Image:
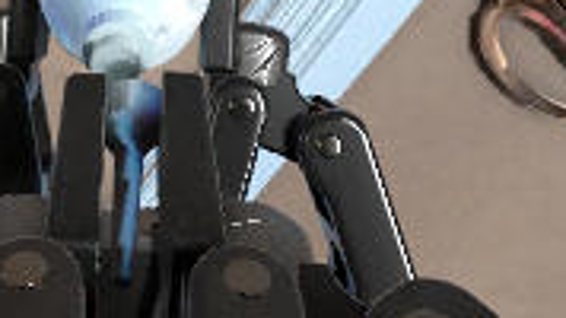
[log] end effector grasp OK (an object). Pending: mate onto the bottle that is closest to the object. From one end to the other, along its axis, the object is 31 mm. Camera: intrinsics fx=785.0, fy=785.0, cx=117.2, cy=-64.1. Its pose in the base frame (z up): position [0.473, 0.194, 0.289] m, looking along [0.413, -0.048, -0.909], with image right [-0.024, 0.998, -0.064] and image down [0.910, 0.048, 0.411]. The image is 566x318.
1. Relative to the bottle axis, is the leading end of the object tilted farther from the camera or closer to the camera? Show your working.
If it were straight, the object would be seen about 37° from end-on
It's seen about 48° from end-on
Its tail end leans 48 - 37 = 11° farther from the camera, so its leading end points closer to the camera
Answer: Closer
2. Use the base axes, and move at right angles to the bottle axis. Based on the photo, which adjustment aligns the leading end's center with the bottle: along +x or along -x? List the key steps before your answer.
Move right ≈ -3.4 mm, along [0.05, 1.00, 0.00]
Move farther from the camera ≈ -3.1 mm, along [1.00, -0.05, 0.00]
x: -3.4 × 0.05 + -3.1 × 1.0 = -3.3 mm
Answer: -x
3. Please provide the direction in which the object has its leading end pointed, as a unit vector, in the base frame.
[-0.20, 0.00, -0.98]
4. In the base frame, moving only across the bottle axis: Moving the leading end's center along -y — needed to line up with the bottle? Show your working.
Move right ≈ -3.4 mm, along [0.05, 1.00, 0.00]
Move farther from the camera ≈ -3.1 mm, along [1.00, -0.05, 0.00]
y: -3.4 × 1.0 + -3.1 × -0.05 = -3.2 mm
Answer: Yes
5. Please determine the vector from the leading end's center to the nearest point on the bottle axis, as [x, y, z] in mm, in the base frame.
[-3.3, -3.3, 0.0]
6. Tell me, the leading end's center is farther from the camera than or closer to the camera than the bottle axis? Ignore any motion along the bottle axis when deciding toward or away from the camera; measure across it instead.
Farther
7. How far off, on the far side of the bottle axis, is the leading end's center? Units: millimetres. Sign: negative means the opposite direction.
+3.1
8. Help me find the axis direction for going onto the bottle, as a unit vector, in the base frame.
[0.00, 0.00, -1.00]
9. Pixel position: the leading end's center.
(132, 106)
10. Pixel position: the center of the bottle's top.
(115, 65)
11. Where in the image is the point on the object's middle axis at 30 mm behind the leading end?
(120, 270)
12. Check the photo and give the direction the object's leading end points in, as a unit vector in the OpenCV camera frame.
[0.07, -0.58, 0.81]
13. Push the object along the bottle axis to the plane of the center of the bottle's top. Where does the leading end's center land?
(133, 82)
